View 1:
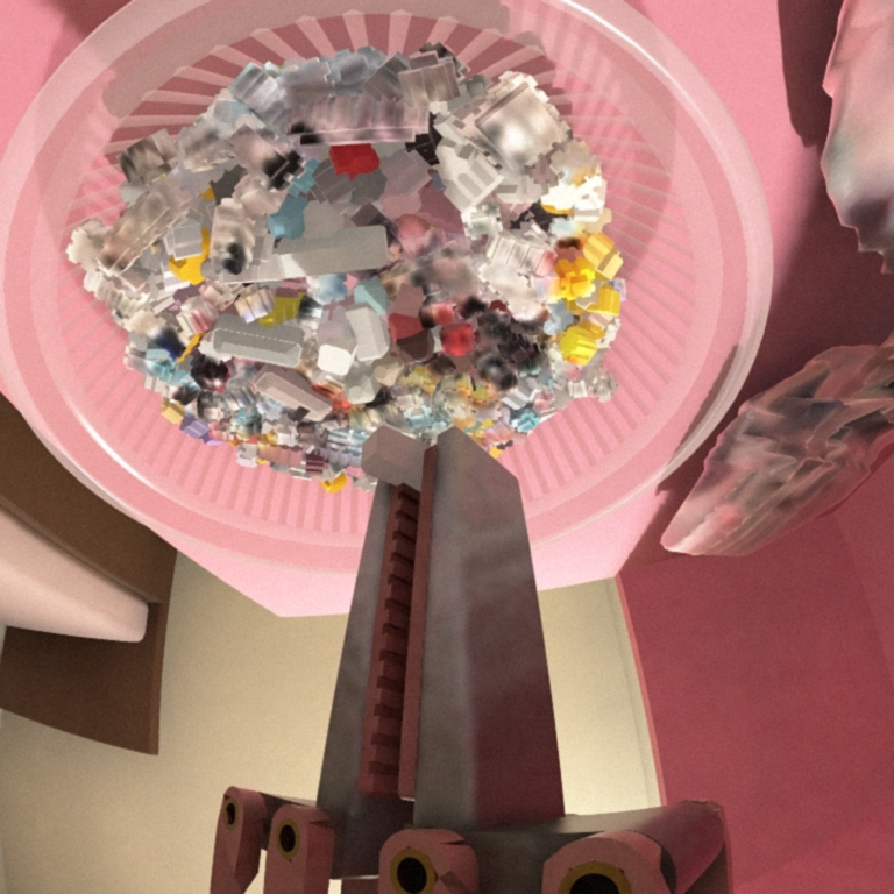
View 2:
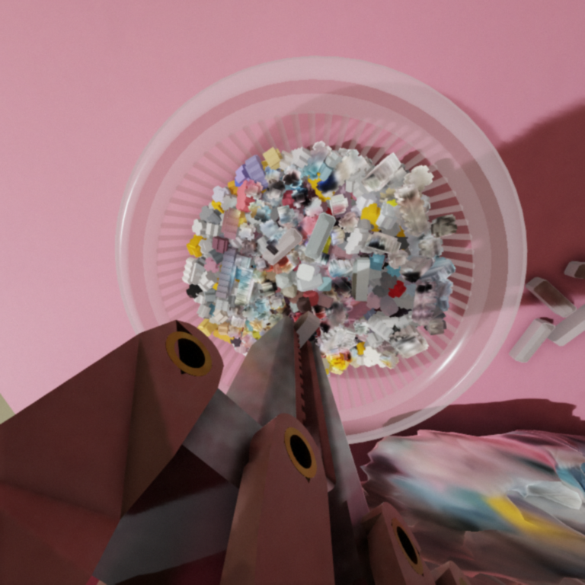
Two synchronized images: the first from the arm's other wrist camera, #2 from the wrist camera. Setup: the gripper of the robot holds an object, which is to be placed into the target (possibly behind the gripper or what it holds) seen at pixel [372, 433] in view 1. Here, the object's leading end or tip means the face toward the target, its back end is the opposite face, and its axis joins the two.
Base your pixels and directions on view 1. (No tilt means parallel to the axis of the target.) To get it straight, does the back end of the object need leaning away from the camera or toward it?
Away from the camera

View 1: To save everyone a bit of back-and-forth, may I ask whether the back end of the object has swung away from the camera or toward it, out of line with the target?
Toward

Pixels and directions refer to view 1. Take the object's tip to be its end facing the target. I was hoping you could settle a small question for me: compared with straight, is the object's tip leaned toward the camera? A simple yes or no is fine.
No

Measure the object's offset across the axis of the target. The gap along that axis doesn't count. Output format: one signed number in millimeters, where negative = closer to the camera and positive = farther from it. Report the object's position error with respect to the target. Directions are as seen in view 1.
0.8

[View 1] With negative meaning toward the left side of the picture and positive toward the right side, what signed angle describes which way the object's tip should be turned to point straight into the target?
-4°

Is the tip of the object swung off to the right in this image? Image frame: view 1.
Yes.

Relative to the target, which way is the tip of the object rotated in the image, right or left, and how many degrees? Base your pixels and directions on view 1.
Right, 4 degrees

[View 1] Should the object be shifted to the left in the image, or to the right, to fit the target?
It should be shifted to the left.

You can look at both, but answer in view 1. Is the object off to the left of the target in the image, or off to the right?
It's off to the right.
